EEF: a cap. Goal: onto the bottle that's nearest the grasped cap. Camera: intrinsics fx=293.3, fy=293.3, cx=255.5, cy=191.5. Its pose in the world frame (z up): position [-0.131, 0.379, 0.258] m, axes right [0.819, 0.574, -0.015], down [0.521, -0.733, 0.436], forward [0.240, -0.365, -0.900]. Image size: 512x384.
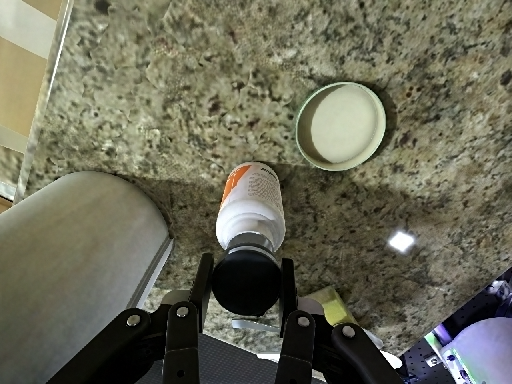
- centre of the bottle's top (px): (249, 251)
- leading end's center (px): (247, 273)
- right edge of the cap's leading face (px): (281, 275)
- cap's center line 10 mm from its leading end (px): (247, 282)
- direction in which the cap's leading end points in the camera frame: [0.01, -0.24, 0.97]
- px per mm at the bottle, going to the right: 1.5
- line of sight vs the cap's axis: 29°

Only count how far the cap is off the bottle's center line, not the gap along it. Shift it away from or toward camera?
Toward

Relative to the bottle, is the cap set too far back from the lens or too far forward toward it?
Too far back from the lens, 3.6 mm.

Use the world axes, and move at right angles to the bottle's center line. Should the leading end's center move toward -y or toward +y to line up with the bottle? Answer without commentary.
+y

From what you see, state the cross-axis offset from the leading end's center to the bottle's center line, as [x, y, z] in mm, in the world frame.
[-1.7, 3.2, 0.0]

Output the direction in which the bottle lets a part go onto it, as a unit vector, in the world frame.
[0.00, 0.00, -1.00]

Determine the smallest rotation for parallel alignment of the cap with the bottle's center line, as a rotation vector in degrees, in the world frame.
[10, 7, 0]

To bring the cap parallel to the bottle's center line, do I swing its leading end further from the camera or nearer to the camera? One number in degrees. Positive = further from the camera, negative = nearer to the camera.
-12

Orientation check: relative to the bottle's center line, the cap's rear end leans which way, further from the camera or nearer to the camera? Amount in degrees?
12° nearer
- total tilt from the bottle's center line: 12°
